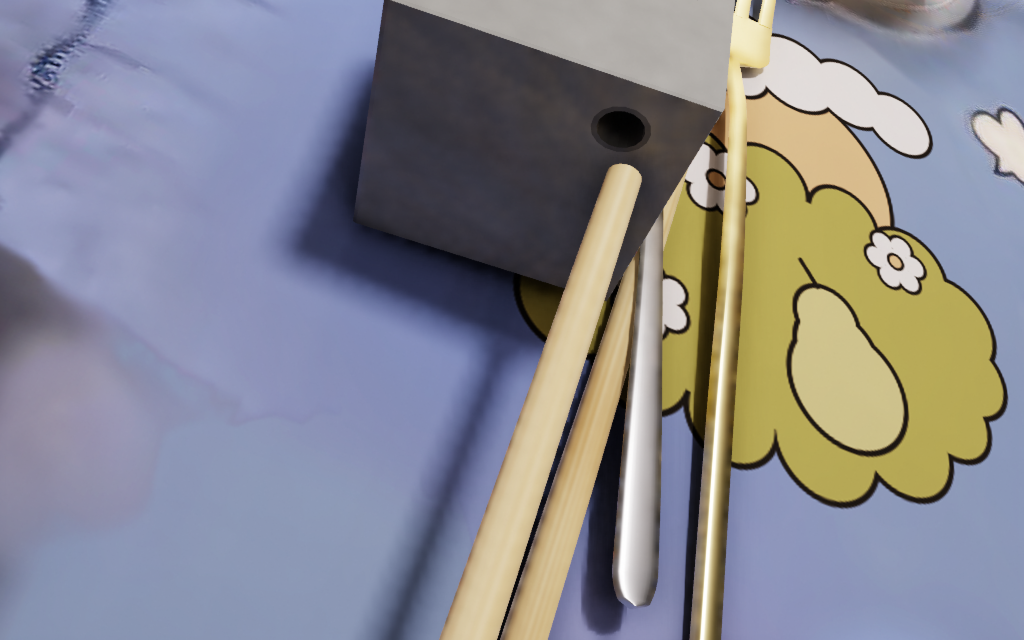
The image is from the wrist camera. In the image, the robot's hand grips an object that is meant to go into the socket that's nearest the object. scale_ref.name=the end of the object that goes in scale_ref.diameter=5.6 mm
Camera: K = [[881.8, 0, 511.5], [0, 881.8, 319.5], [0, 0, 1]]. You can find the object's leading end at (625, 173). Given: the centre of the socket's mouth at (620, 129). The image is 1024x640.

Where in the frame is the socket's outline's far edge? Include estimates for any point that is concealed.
(617, 147)

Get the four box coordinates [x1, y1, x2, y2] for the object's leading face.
[608, 159, 642, 186]

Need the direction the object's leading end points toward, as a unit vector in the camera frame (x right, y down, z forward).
[0.31, -0.79, 0.53]

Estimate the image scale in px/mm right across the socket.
6.8

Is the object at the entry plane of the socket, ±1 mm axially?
no

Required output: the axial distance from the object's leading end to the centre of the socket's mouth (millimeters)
3.7

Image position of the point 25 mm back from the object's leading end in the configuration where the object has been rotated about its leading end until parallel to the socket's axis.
(601, 306)

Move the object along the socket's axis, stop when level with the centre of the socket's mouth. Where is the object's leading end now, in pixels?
(628, 156)

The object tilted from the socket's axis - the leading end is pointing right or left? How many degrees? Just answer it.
6 degrees right

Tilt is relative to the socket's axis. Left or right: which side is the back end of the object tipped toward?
Left

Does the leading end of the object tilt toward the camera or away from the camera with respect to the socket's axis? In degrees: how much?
0 degrees

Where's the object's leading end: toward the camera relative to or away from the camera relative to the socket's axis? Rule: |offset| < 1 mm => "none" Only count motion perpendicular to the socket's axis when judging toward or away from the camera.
away
